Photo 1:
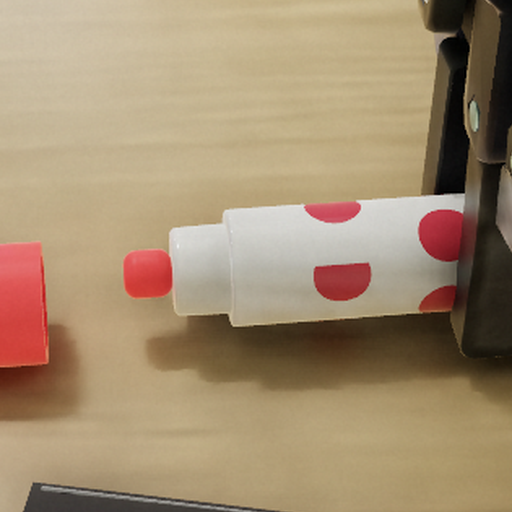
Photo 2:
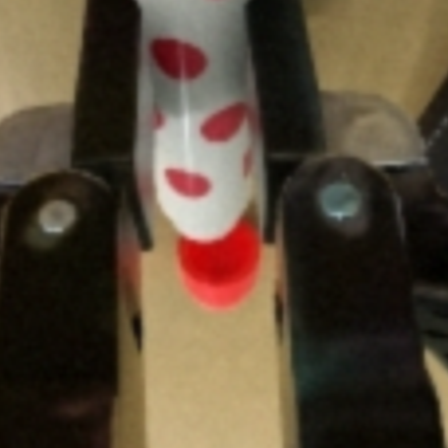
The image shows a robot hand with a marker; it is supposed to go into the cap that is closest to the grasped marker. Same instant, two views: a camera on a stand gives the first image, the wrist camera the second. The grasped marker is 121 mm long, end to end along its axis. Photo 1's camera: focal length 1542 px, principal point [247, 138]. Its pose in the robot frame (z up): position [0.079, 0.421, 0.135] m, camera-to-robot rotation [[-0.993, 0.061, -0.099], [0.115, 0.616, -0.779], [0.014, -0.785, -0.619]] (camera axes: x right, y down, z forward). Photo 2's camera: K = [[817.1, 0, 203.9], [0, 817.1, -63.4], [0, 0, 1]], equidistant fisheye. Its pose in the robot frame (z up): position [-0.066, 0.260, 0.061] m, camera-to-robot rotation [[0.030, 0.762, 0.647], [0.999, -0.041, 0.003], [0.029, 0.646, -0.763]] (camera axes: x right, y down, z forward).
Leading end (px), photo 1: [123, 275]
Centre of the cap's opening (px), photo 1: [44, 302]
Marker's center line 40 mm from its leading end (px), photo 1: [397, 256]
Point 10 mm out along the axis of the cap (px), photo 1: [114, 297]
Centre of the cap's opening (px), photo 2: [219, 249]
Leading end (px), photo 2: [206, 231]
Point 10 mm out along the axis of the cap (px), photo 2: [218, 226]
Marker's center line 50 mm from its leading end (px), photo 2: [198, 67]
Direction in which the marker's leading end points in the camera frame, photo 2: [0.03, 0.76, 0.65]
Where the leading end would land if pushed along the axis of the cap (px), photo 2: [207, 257]
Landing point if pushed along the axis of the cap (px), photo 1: [43, 281]
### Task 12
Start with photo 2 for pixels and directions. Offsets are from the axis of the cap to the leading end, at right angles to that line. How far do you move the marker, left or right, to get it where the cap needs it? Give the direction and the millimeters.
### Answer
2.4 mm right
